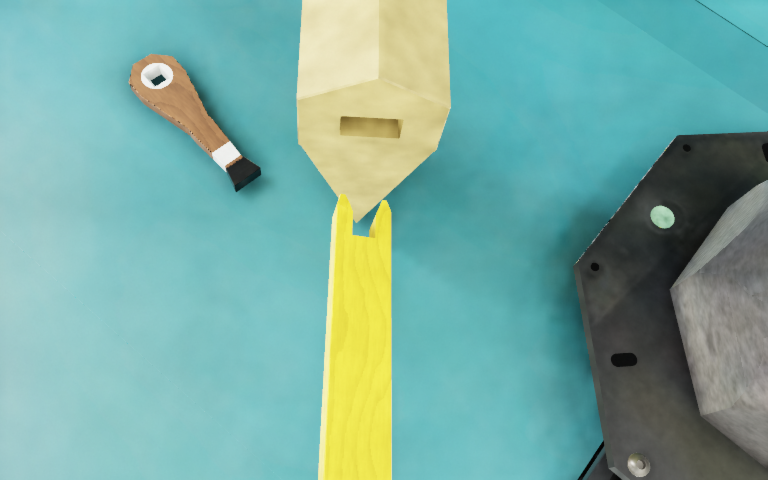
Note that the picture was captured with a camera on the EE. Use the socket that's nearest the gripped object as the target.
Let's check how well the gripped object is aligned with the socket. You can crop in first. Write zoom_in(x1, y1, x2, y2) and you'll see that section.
zoom_in(160, 30, 560, 430)
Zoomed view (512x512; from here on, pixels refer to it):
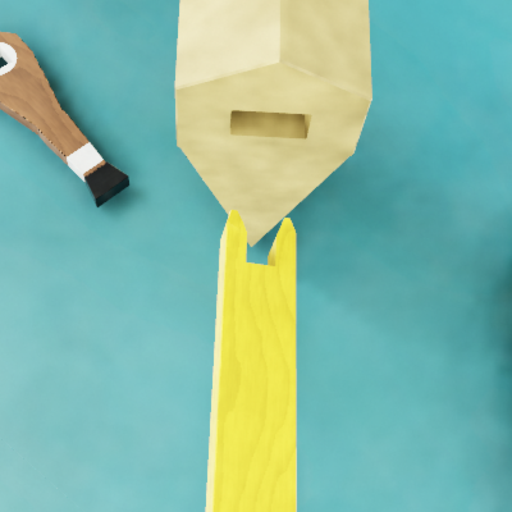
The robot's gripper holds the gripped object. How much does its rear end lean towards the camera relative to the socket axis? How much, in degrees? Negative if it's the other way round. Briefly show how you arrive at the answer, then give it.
If it were straight, the gripped object would be seen about 65° from end-on
It's seen about 54° from end-on
Its rear end leans 65 - 54 = 11° closer to the camera, so its leading end points farther from the camera
=> +11
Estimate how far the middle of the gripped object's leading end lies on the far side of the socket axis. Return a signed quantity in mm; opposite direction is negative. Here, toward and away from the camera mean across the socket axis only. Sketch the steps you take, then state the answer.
Leading end at (258, 220), socket at (269, 124)
Gap along the axis ≈ 30.3 mm
Pushed straight in, it lands at (260, 120)
Its miss has a component of 4.4 px closer to the camera
Scale that way ≈ 1.94 px/mm
Offset = 4.4 / 1.94 = 2.3 mm
=> -2.3
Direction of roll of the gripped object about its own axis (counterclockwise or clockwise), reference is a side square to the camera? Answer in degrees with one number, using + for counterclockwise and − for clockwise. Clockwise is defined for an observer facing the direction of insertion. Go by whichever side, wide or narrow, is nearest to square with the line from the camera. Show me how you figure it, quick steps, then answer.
Across its leading end, its midline runs from (227, 216) to (288, 225)
Square to the camera, that would run from (226, 219) to (289, 221)
So it's rolled about 12° clockwise
=> -12
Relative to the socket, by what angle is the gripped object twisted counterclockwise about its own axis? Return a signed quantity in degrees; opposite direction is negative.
-8
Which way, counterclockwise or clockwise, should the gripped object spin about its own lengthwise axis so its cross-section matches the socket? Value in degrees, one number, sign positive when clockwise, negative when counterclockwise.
-8
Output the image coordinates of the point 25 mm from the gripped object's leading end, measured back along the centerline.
(256, 303)
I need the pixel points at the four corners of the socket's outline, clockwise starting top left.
(231, 110), (312, 114), (306, 139), (229, 134)
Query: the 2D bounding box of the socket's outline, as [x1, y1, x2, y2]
[229, 110, 312, 139]
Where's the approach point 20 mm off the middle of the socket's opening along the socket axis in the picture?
(269, 189)
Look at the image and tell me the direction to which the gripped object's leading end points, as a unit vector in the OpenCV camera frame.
[0.00, -0.84, 0.55]
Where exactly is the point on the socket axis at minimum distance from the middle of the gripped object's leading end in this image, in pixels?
(268, 224)
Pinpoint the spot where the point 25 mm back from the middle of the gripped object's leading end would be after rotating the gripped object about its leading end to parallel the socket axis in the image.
(256, 311)
